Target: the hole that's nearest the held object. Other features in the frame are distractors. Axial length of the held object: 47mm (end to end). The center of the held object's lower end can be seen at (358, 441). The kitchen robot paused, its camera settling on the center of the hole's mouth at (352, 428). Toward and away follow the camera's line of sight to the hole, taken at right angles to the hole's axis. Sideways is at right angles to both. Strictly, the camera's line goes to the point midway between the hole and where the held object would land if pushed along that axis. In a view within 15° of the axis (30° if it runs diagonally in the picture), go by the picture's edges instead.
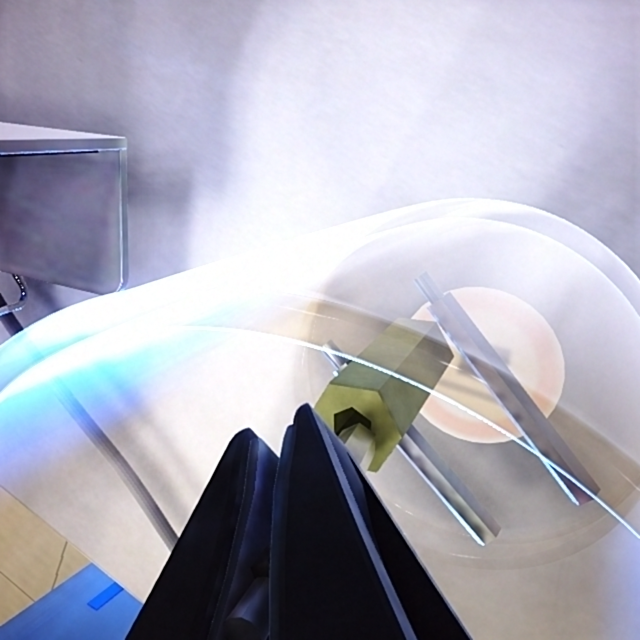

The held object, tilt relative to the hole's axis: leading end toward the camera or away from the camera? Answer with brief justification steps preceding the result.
Leading end at (358, 441)
30 mm back along its center line: (305, 530)
If it were straight, that would be at (255, 575)
The difference has a component of 58.6 px toward the camera
At about 7.52 px/mm, that's 58.6 / 7.52 = 7.8 mm
Its back end leans asin(7.8 / 30) = 15° that way, so its leading end points away from the camera
Answer: away
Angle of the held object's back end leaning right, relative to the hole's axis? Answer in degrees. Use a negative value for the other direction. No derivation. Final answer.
+2
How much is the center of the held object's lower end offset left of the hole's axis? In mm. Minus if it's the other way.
-1.9
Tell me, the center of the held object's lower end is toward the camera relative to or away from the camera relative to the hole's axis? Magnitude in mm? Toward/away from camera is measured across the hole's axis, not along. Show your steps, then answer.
Leading end at (358, 441), hole at (352, 428)
Gap along the axis ≈ 1.2 mm
Pushed straight in, it lands at (361, 437)
Its miss has a component of 1.4 px away from the camera
Scale that way ≈ 5.8 px/mm
Offset = 1.4 / 5.8 = 0.2 mm
Answer: away, 0.2 mm
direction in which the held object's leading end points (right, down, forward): [0.23, -0.09, 0.97]
